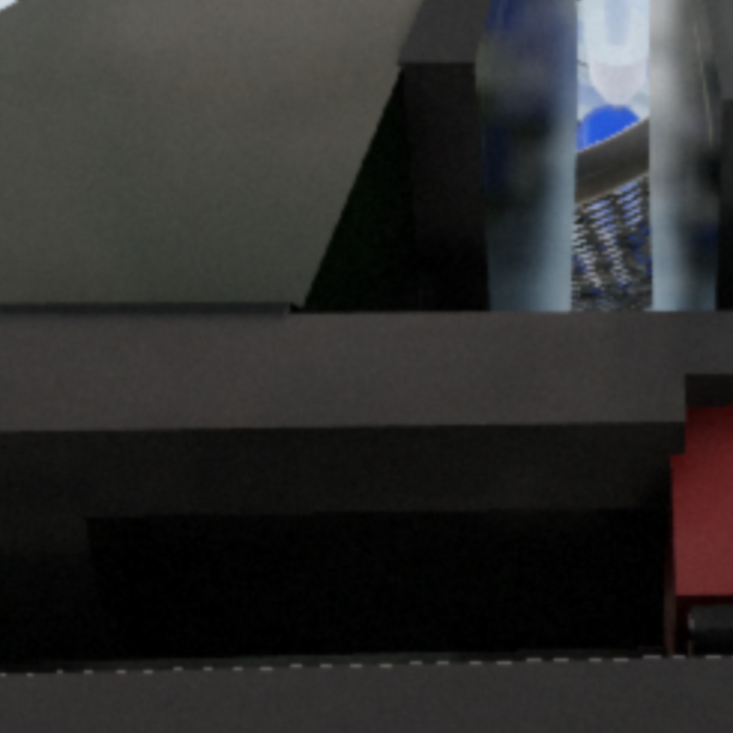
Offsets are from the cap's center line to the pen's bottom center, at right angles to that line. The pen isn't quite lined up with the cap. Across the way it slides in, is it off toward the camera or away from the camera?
toward
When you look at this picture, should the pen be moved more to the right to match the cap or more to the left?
left
